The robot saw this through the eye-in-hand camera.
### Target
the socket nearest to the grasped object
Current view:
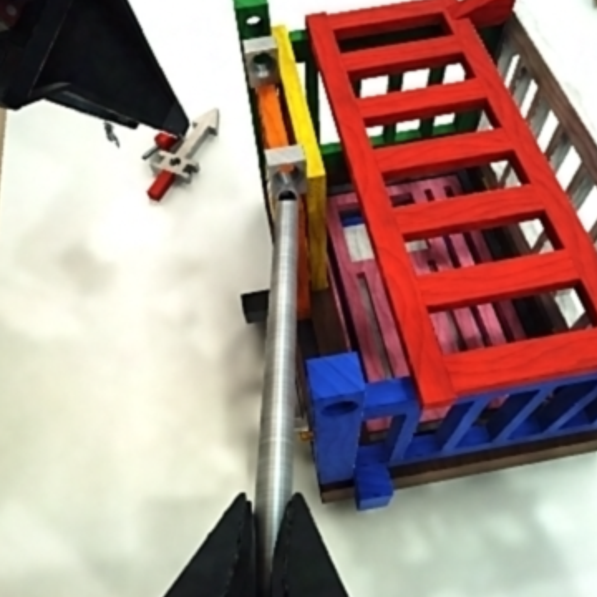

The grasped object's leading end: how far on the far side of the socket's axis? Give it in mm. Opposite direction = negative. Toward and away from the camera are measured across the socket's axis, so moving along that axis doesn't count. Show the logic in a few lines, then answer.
Leading end at (288, 189), socket at (288, 176)
Gap along the axis ≈ 2.7 mm
Pushed straight in, it lands at (286, 183)
Its miss has a component of 6.5 px to the far side
Scale that way ≈ 1.95 px/mm
Offset = 6.5 / 1.95 = 3.3 mm
So: +3.3

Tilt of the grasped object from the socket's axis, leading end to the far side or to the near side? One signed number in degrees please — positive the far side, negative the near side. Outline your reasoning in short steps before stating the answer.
If it were straight, the grasped object would be seen about 47° from end-on
It's seen about 32° from end-on
Its back end leans 47 - 32 = 15° to the near side, so its leading end points to the far side
So: +15
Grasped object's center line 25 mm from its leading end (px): (286, 230)
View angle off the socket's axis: 46 degrees
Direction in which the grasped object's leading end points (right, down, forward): [0.02, -0.72, 0.69]
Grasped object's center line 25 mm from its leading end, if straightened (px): (300, 243)
